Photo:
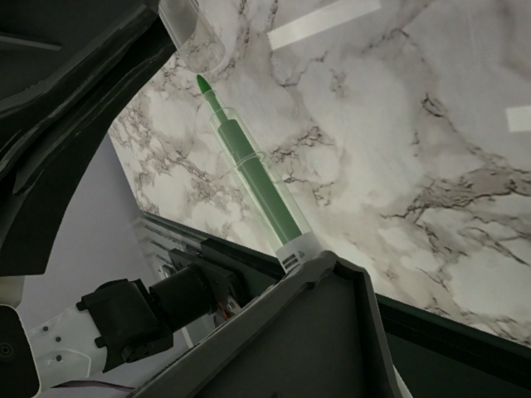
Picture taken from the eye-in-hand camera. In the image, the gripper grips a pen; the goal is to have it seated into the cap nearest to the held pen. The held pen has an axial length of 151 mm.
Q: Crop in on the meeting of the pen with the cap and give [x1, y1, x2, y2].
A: [110, 10, 280, 180]
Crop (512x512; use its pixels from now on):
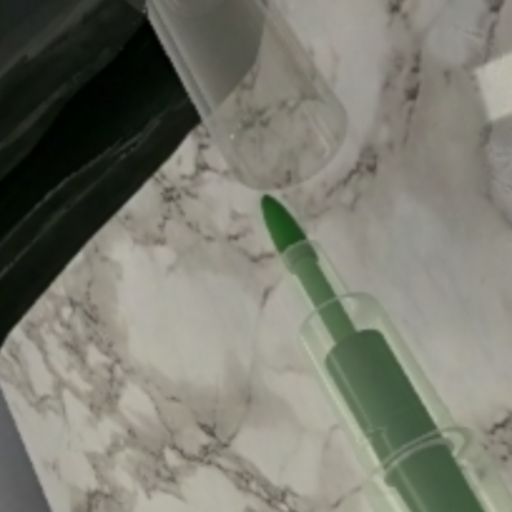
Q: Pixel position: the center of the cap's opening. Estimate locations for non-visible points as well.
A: [289, 142]
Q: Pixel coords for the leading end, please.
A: [263, 195]
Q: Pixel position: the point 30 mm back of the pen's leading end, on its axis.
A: [437, 494]
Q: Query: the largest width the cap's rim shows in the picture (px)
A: 106 px
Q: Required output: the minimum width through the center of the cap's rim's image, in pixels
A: 71 px
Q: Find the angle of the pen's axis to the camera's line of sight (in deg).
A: 57°
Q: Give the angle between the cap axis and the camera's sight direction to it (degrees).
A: 50°
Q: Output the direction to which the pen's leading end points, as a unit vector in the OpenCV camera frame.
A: [-0.48, -0.84, 0.26]
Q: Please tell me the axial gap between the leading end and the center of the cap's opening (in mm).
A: 0.6 mm
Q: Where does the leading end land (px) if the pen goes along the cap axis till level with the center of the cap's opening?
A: [260, 189]
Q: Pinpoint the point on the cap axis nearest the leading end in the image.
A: [292, 147]
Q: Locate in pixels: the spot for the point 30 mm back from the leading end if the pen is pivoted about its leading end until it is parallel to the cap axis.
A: [430, 481]
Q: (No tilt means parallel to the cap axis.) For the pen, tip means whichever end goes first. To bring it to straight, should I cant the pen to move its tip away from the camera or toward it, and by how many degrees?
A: Tip away from the camera, 6°
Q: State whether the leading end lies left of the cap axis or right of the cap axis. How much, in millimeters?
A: Left, 3.9 mm
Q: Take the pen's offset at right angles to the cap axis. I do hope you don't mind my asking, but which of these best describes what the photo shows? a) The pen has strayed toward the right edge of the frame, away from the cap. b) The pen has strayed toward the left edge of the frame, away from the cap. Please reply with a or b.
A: b
